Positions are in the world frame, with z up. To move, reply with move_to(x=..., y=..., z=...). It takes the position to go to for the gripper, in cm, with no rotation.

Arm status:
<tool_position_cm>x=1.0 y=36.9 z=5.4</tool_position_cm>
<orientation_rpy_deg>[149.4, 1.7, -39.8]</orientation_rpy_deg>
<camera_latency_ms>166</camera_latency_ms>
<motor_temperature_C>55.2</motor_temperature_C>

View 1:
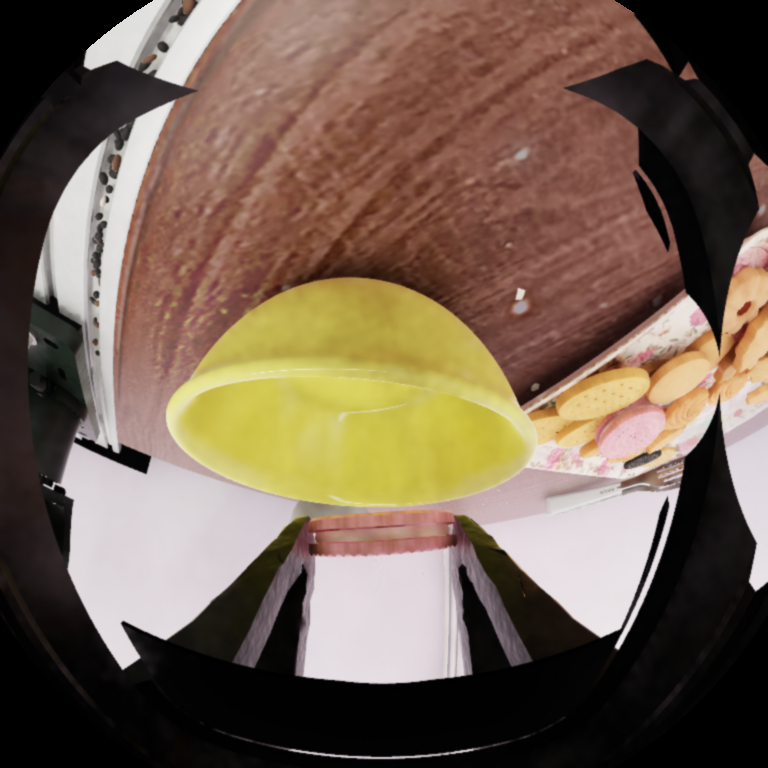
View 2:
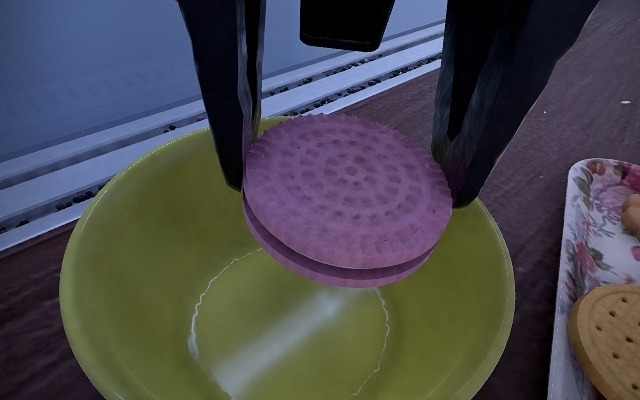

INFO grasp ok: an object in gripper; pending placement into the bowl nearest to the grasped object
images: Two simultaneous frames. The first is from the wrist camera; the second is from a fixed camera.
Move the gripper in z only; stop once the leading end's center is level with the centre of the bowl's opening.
move_to(x=1.0, y=36.9, z=4.1)
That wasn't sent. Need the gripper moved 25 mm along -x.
move_to(x=-1.5, y=36.9, z=5.4)
